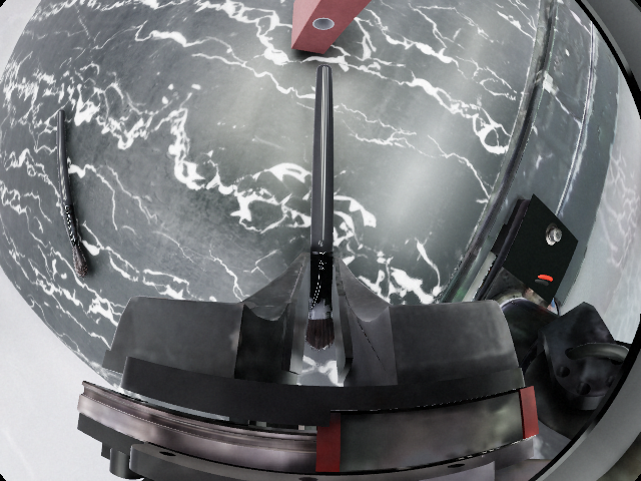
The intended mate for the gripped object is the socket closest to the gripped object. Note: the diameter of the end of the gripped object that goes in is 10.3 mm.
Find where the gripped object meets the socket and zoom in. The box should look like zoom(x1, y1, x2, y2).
zoom(250, 0, 390, 140)
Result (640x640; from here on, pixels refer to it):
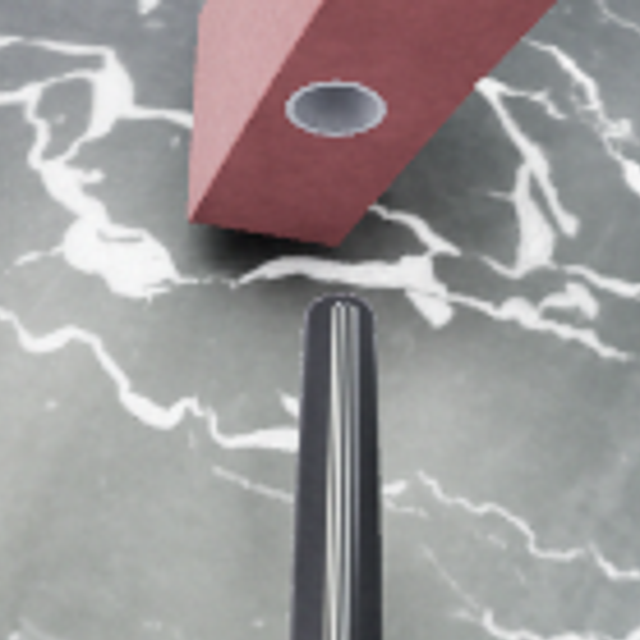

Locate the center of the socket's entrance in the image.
(335,109)

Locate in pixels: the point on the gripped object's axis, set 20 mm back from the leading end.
(339,436)

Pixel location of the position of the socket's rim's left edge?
(292,109)

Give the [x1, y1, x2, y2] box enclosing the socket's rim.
[292, 85, 378, 132]

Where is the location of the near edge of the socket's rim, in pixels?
(335,85)

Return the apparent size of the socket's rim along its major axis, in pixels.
86

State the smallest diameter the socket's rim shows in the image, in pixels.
47

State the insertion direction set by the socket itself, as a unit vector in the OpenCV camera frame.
[0.01, -0.99, -0.13]

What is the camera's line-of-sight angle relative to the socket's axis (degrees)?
52

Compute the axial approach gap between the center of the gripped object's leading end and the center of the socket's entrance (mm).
28

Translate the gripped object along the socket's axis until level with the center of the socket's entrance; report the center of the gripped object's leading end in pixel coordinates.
(340,130)

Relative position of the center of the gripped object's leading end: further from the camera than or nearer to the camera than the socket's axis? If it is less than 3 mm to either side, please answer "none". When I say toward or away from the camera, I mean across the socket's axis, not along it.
Further

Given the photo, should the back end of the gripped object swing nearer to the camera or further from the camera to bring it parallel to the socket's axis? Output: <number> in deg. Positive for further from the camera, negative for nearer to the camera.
0
